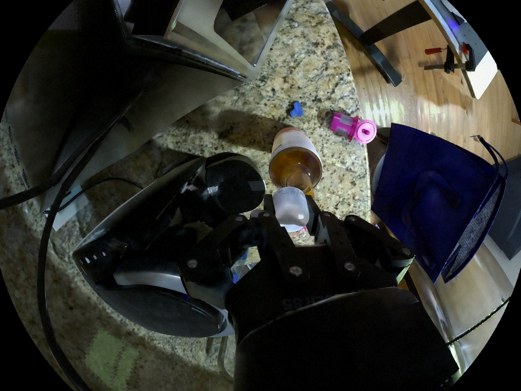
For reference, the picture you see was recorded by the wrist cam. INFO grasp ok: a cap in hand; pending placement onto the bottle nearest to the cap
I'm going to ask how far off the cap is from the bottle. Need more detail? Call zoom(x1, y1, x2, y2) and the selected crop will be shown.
zoom(220, 150, 320, 250)
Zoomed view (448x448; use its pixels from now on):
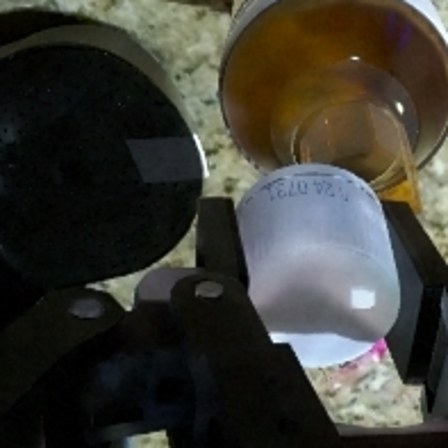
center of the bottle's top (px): (363, 199)
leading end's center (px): (308, 228)
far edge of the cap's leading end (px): (314, 285)
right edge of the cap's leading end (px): (384, 218)
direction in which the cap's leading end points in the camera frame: [0.06, -0.58, 0.81]
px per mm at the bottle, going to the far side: 4.2
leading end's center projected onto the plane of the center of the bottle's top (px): (307, 202)
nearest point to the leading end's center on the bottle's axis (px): (367, 224)
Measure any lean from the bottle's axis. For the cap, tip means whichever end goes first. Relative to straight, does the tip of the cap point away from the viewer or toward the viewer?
toward
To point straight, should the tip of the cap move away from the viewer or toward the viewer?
away
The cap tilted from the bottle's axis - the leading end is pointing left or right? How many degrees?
left, 2°
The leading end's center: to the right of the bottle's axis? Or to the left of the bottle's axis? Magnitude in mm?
left, 11.8 mm
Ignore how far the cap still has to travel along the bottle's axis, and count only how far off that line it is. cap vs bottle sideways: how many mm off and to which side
11.8 mm, left
